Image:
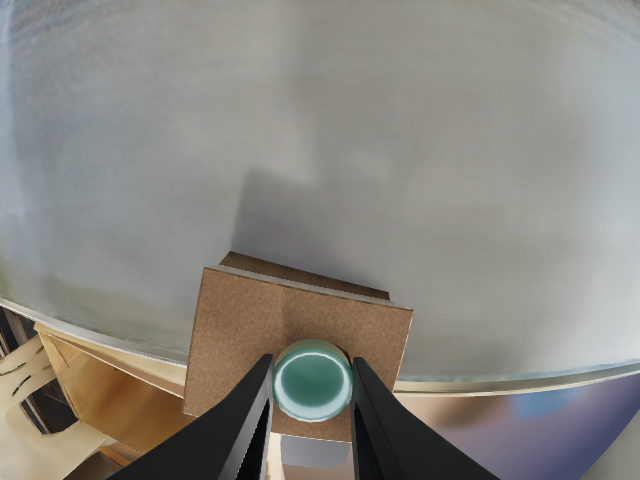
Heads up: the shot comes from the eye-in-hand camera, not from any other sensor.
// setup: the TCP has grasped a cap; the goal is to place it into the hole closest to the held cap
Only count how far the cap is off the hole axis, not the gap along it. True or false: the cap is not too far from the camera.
True
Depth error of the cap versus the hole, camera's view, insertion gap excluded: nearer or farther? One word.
nearer
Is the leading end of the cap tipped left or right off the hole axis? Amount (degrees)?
right, 5 deg
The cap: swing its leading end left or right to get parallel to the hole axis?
left
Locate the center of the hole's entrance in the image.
(318, 377)
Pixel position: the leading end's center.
(312, 374)
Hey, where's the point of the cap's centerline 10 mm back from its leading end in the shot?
(312, 385)
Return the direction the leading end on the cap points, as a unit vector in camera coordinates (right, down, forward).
[-0.03, 0.05, 1.00]
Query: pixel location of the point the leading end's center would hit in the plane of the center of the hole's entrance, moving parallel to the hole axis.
(310, 367)
